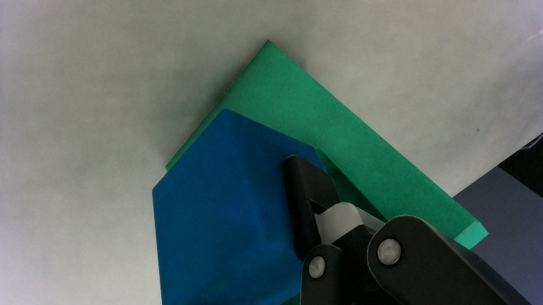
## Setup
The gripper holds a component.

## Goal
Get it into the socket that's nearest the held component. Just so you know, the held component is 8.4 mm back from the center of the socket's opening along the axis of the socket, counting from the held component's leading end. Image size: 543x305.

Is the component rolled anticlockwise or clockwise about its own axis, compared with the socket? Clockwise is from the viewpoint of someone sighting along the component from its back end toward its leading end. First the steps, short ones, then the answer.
Across its leading end, its midline runs from [276, 179] to [316, 283]
Matched to the socket, that would run from [269, 186] to [326, 276]
So it's rolled about 12° clockwise
Answer: Clockwise

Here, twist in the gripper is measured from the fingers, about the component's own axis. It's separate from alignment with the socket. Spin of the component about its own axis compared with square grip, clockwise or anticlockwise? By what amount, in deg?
1° clockwise

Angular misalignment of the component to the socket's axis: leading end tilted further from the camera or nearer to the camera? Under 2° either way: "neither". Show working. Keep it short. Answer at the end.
If it were straight, the component would be seen about 32° from end-on
It's seen about 41° from end-on
Its back end leans 41 - 32 = 9° further from the camera, so its leading end points nearer to the camera
Answer: Nearer

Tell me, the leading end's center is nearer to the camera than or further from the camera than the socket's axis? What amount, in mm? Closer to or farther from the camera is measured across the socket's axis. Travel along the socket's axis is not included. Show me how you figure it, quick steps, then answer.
Leading end at [294, 225], socket at [311, 228]
Gap along the axis ≈ 8.4 mm
Pushed straight in, it lands at [304, 227]
Its miss has a component of 7.3 px further from the camera
Scale that way ≈ 2.01 px/mm
Offset = 7.3 / 2.01 = 3.6 mm
Answer: 3.6 mm further
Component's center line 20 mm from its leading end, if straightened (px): [266, 220]
